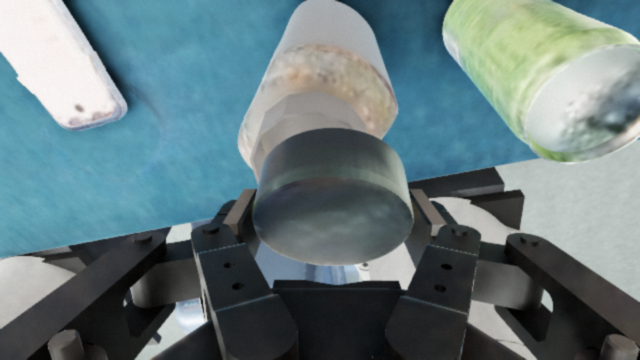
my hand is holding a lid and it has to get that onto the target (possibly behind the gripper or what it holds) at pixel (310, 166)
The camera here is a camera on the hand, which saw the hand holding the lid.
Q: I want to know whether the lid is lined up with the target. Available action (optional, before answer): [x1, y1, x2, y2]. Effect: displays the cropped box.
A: [230, 0, 560, 330]
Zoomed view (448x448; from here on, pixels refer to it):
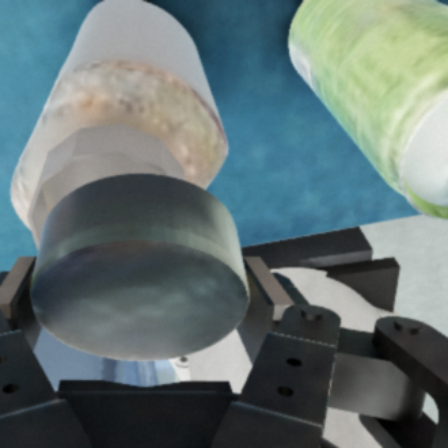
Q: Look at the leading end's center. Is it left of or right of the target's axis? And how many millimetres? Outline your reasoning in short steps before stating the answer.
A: Leading end at [139, 246], target at [109, 225]
Gap along the axis ≈ 11.8 mm
Pushed straight on, it lands at [139, 225]
Its miss has a component of 29.8 px right
Scale that way ≈ 2.99 px/mm
Offset = 29.8 / 2.99 = 10.0 mm
=> Right, 10.0 mm
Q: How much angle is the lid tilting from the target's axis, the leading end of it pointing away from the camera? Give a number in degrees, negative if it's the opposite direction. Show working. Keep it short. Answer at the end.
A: Leading end at [139, 246]
20 mm back along its center line: [139, 299]
If it were straight, that would be at [138, 289]
The difference has a component of 10.6 px away from the camera
At about 2.58 px/mm, that's 10.6 / 2.58 = 4.1 mm
Its rear end leans asin(4.1 / 20) = 12° that way, so its leading end points toward the camera
=> -12
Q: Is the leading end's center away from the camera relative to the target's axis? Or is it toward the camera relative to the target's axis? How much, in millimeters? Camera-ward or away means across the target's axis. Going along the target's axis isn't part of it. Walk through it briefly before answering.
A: Leading end at [139, 246], target at [109, 225]
Gap along the axis ≈ 11.8 mm
Pushed straight on, it lands at [139, 225]
Its miss has a component of 2.4 px toward the camera
Scale that way ≈ 2.45 px/mm
Offset = 2.4 / 2.45 = 1.0 mm
=> Toward, 1.0 mm
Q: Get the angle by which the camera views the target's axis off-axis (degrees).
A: 35 degrees
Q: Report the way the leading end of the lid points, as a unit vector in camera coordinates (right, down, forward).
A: [0.02, -0.76, 0.65]
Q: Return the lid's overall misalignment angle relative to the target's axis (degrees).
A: 12 degrees
